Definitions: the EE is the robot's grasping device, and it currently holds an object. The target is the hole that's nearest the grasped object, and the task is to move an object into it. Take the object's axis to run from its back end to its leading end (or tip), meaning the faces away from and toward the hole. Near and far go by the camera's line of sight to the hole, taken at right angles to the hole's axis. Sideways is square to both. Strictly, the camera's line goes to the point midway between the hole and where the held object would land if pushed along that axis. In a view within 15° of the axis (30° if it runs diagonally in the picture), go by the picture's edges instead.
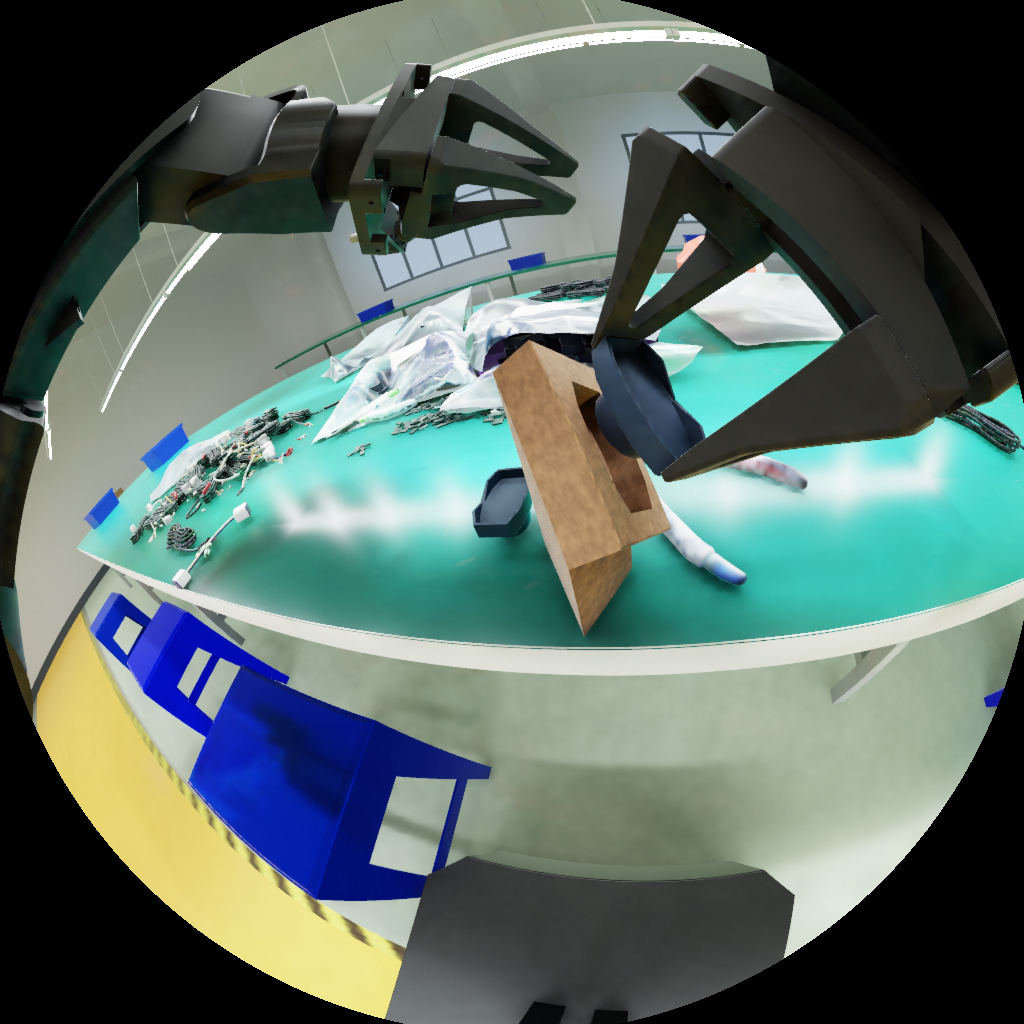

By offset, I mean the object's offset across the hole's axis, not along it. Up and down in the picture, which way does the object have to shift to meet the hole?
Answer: Down
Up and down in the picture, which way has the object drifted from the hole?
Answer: Up
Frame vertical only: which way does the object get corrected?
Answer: Toward the bottom
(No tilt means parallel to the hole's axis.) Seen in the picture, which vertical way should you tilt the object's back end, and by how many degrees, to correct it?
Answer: Down, 8°
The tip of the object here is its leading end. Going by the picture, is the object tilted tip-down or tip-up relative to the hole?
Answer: tip-down
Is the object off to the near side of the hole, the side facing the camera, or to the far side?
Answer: near
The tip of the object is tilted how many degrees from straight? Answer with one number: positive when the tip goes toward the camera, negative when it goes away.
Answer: -22°
